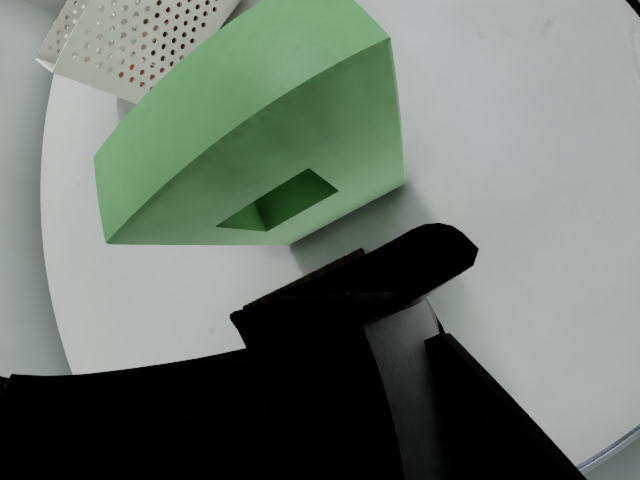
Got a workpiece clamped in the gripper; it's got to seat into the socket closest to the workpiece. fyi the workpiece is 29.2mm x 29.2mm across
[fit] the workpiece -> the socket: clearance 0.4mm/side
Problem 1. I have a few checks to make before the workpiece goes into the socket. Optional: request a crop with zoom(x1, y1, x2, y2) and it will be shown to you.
zoom(70, 50, 390, 370)
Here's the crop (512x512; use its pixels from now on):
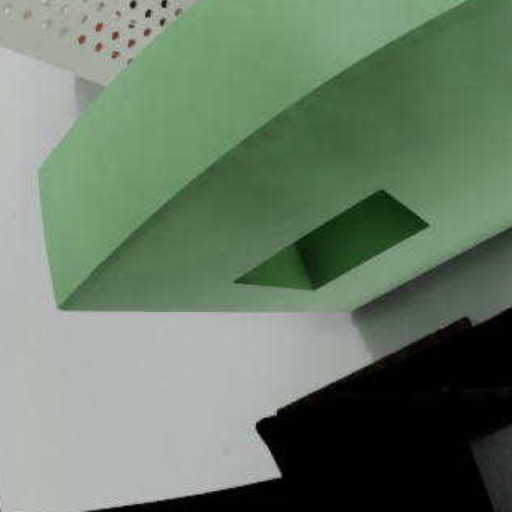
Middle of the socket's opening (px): [340, 250]
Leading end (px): [391, 359]
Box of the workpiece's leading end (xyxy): [272, 314, 479, 411]
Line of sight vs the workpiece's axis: 87°
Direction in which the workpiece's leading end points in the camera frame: [-0.44, -0.89, 0.15]
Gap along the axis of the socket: 22.5 mm
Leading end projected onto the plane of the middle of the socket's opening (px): [334, 235]
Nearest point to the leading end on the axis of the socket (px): [391, 362]
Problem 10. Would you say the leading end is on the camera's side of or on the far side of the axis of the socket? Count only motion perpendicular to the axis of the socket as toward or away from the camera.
Camera's side
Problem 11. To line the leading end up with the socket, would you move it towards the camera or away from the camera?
Away
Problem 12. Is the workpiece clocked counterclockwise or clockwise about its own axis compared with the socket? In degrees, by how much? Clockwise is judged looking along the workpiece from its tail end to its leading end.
5° clockwise
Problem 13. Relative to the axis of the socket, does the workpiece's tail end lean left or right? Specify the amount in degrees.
1° right
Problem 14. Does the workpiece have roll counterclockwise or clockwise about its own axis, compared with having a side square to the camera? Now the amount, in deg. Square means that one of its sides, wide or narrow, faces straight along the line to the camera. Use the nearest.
14° counterclockwise
